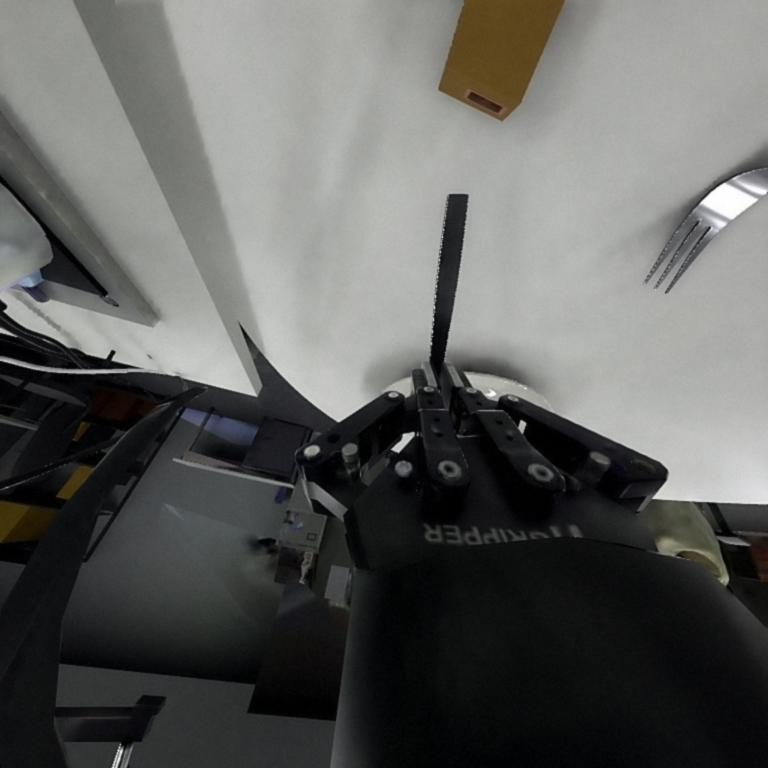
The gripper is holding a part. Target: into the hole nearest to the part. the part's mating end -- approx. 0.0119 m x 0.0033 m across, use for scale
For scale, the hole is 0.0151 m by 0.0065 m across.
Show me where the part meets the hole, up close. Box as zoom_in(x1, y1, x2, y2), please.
zoom_in(280, 80, 560, 360)
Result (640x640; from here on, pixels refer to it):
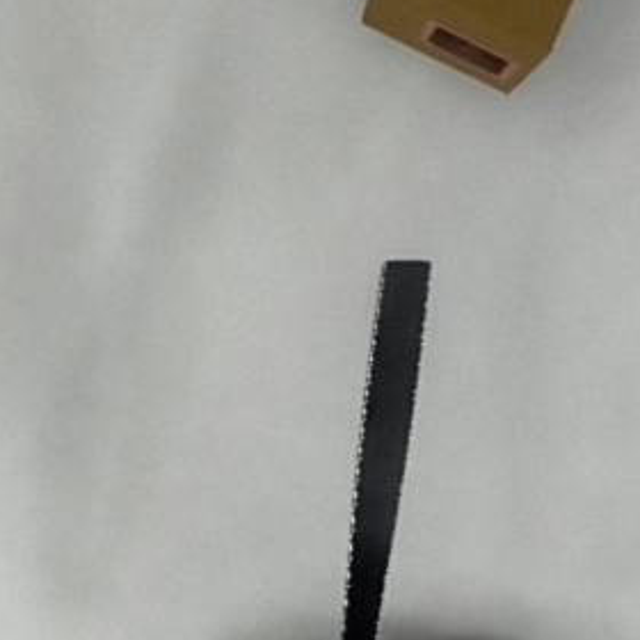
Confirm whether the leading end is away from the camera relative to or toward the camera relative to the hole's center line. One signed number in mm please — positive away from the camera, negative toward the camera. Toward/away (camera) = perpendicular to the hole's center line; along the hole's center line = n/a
-0.5
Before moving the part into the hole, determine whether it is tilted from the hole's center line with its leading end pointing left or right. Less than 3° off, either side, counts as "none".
Left
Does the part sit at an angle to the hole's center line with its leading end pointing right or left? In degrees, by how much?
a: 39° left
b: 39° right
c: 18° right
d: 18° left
d
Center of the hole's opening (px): (468, 52)
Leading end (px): (406, 261)
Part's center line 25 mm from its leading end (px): (390, 394)
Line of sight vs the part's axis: 81°
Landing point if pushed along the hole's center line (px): (485, 57)
